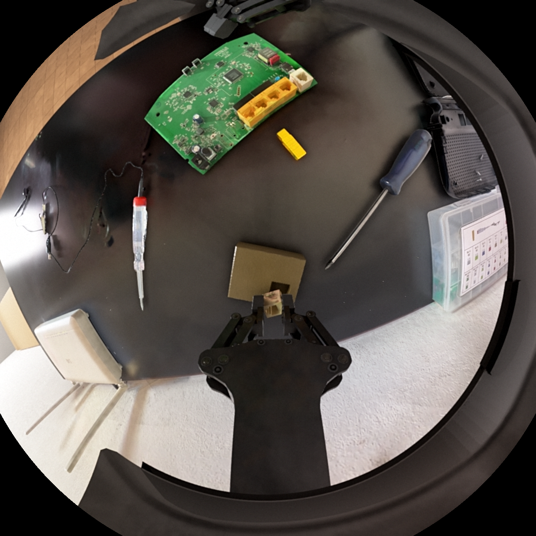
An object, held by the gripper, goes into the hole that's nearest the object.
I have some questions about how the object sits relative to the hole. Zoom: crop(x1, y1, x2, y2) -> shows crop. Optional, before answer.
crop(240, 230, 340, 330)
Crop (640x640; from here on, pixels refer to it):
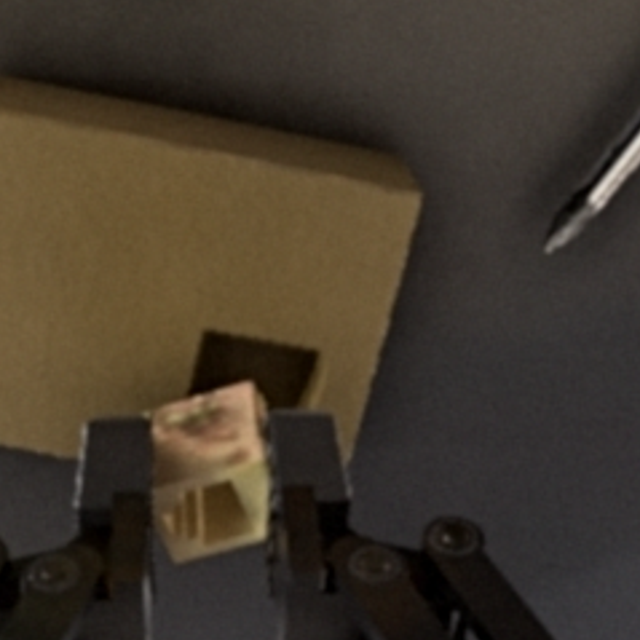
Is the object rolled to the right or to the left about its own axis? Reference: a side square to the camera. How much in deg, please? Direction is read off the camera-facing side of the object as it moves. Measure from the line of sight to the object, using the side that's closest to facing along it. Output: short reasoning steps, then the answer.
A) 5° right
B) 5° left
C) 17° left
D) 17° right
Across its leading end, its midline runs from [156, 449] to [270, 416]
Square to the camera, that would run from [153, 436] to [273, 429]
So it's rolled about 17° to the left
So: C
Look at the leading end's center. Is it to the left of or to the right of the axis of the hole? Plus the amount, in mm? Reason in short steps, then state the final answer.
Leading end at [213, 433], hole at [256, 388]
Gap along the axis ≈ 13.1 mm
Pushed straight in, it lands at [211, 392]
Its miss has a component of 45.6 px to the left
Scale that way ≈ 6.95 px/mm
Offset = 45.6 / 6.95 = 6.6 mm
So: 6.6 mm left
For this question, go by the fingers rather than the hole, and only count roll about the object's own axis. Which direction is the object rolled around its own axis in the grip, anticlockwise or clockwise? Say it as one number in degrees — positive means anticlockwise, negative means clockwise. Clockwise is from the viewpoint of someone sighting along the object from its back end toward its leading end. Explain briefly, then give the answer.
Across its leading end, its midline runs from [156, 449] to [270, 416]
Square in the fingers, that would run from [153, 434] to [273, 431]
So it's rolled about 19° anticlockwise
So: 19
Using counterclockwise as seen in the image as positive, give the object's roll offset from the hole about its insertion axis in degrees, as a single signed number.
32
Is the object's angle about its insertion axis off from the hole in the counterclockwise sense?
Yes.
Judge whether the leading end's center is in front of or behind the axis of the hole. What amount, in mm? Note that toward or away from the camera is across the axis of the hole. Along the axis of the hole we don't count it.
0.0 mm
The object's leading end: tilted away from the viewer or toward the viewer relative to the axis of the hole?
toward
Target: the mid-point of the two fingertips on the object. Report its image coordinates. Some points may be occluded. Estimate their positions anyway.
[208, 438]
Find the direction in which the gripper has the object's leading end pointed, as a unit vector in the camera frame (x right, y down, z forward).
[-0.02, -0.52, 0.85]
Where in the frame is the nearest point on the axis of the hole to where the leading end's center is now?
[261, 428]
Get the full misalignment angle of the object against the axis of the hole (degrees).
13
